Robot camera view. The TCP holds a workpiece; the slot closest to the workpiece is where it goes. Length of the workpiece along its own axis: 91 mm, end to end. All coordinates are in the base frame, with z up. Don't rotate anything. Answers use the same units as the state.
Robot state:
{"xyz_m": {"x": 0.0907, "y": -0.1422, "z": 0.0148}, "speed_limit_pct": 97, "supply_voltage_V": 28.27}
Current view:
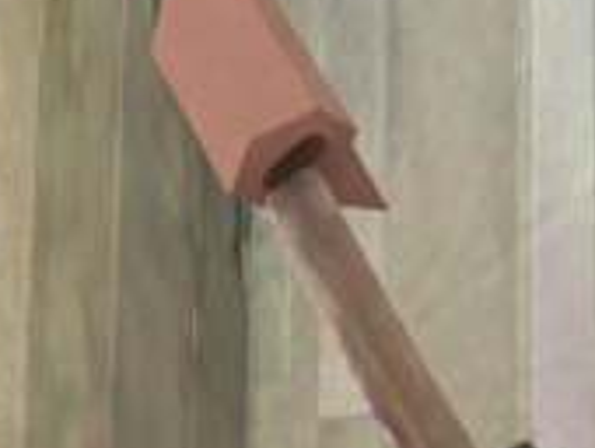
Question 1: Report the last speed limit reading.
97%
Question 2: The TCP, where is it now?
{"x": 0.0907, "y": -0.1422, "z": 0.0148}
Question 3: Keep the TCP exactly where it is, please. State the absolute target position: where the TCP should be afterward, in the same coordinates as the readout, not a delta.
{"x": 0.0907, "y": -0.1422, "z": 0.0148}
